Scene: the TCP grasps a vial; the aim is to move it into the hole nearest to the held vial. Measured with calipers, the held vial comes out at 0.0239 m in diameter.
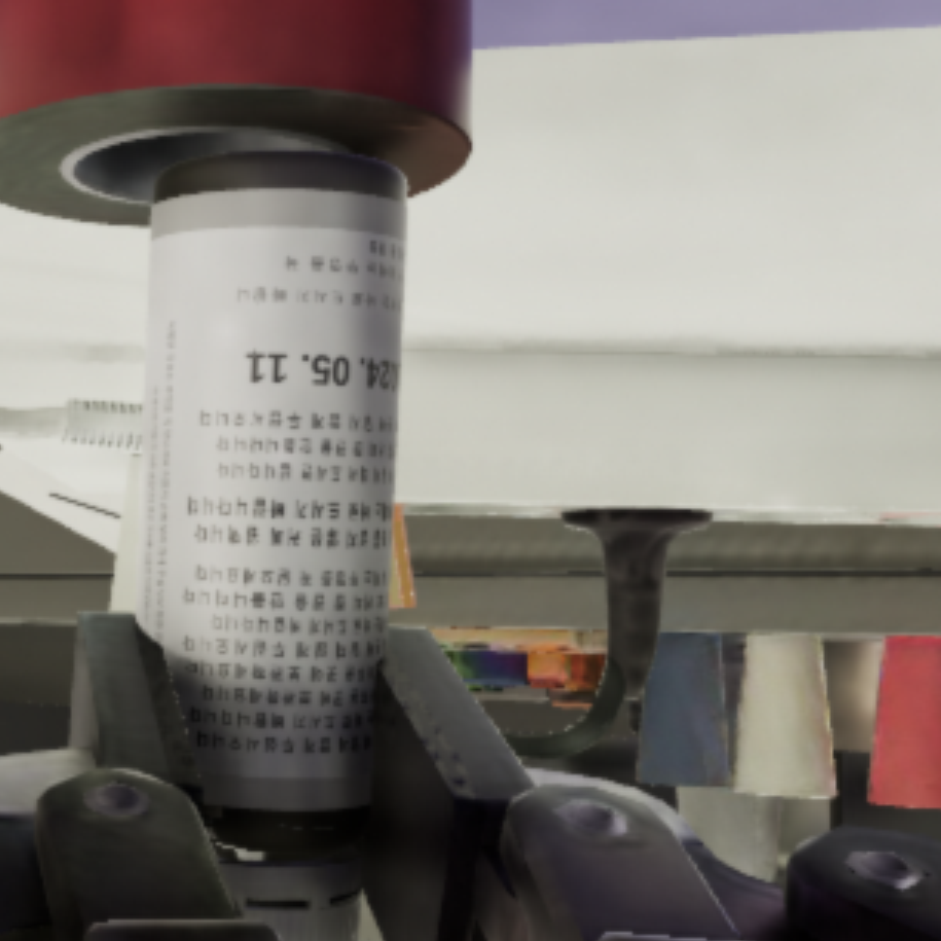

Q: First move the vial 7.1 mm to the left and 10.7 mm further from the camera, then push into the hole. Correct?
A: Not yet. Tilt the vial's tail end 5° nearer to the camera, pivoting on its leading end. Then make that move, and push it straight in.
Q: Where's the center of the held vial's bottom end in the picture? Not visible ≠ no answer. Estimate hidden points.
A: (279, 170)
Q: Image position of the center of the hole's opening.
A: (206, 170)
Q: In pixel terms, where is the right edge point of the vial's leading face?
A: (407, 170)
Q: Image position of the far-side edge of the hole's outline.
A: (208, 203)
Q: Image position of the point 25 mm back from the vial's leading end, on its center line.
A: (267, 434)
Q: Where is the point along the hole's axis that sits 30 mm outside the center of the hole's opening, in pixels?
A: (200, 463)
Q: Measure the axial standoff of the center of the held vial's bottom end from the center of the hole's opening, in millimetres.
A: 3.1
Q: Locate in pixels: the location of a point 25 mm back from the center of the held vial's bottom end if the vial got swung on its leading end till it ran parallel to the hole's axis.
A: (274, 432)
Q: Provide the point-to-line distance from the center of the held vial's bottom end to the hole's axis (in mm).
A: 12.8
